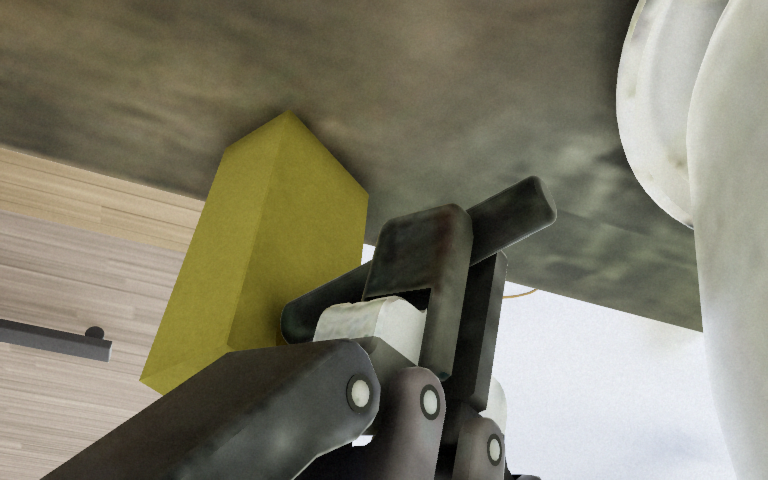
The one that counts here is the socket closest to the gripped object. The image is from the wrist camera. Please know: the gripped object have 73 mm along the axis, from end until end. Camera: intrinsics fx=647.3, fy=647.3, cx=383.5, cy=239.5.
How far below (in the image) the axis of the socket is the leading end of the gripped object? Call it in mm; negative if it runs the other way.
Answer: -4.0
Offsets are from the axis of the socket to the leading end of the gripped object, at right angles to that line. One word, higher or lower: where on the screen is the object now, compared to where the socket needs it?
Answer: higher
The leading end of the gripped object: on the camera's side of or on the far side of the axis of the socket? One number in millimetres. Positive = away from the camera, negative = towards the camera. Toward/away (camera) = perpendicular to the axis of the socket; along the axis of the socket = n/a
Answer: -0.3
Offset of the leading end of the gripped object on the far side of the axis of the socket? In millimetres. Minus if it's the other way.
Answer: -0.3
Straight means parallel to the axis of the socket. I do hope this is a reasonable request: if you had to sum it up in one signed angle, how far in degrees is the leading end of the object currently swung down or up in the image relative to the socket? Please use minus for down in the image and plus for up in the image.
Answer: -4°
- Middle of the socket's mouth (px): [293, 343]
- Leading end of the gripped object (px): [290, 327]
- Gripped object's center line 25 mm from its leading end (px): [367, 288]
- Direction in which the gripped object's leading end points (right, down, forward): [-0.79, 0.43, 0.43]
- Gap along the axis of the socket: 1.1 mm
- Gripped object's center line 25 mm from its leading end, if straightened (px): [370, 294]
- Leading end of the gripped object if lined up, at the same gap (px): [297, 341]
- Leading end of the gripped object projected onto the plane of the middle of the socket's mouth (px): [287, 328]
